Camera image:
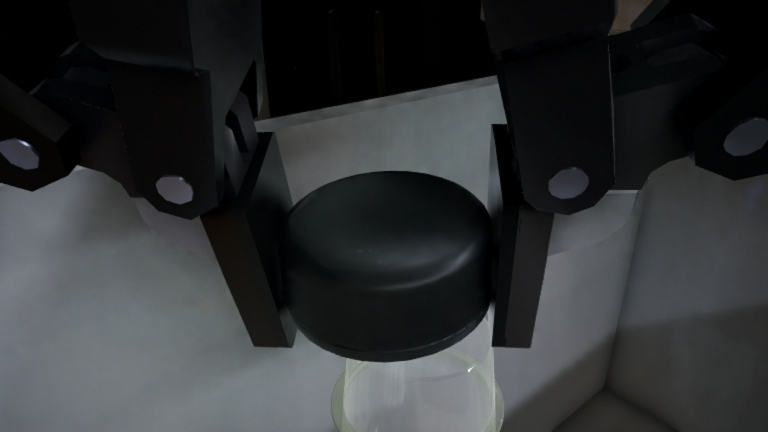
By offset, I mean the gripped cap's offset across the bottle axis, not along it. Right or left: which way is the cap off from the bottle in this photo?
It's off to the left.
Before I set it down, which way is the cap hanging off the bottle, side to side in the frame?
Left
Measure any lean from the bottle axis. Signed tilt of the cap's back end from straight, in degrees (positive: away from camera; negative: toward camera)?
-7°
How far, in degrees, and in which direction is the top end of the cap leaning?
3° to the left
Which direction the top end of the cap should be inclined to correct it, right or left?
It should be inclined to the right.
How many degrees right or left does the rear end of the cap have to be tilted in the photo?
3° right.
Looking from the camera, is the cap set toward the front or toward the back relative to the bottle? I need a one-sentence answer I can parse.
It is set toward the front.
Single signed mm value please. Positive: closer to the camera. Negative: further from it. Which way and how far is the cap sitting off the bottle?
5.1
